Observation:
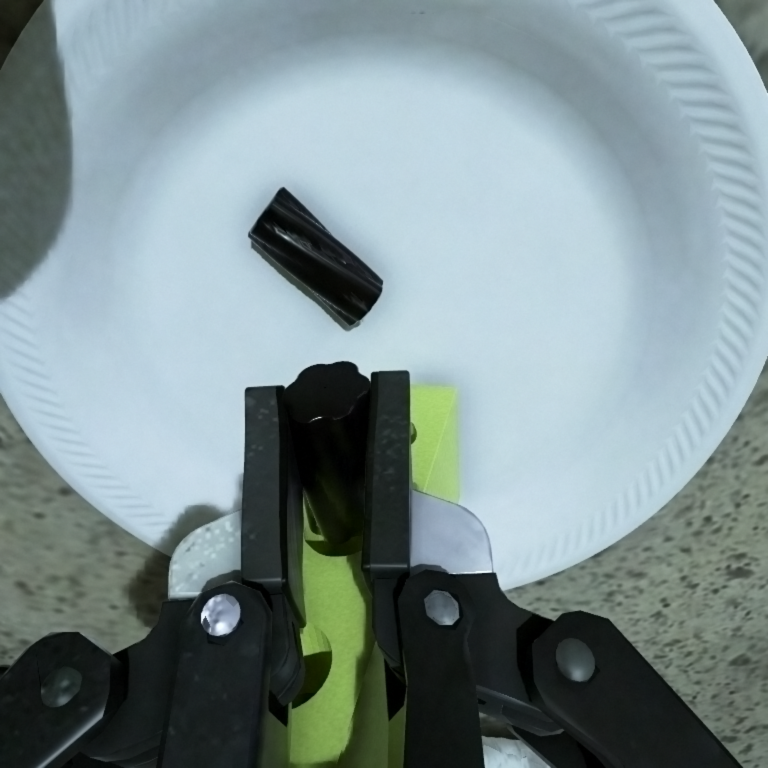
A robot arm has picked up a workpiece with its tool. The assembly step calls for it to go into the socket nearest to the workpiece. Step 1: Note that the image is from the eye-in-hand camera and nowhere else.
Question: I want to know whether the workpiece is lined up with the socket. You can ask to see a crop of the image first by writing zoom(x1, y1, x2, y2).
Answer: zoom(200, 310, 550, 660)
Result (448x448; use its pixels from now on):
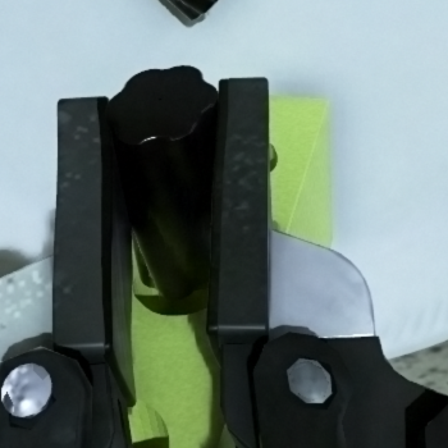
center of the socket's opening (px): (183, 275)
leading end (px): (184, 263)
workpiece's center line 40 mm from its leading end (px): (155, 106)
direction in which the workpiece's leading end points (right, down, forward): [0.05, 0.71, 0.70]
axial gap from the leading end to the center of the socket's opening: 3.0 mm
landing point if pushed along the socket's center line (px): (186, 275)
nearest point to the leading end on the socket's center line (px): (181, 263)
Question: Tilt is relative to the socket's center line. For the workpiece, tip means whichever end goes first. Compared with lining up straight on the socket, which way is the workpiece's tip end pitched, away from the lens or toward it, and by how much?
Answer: Away from the lens, 13°
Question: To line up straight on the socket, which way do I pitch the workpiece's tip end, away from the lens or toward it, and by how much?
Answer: Toward the lens, 13°
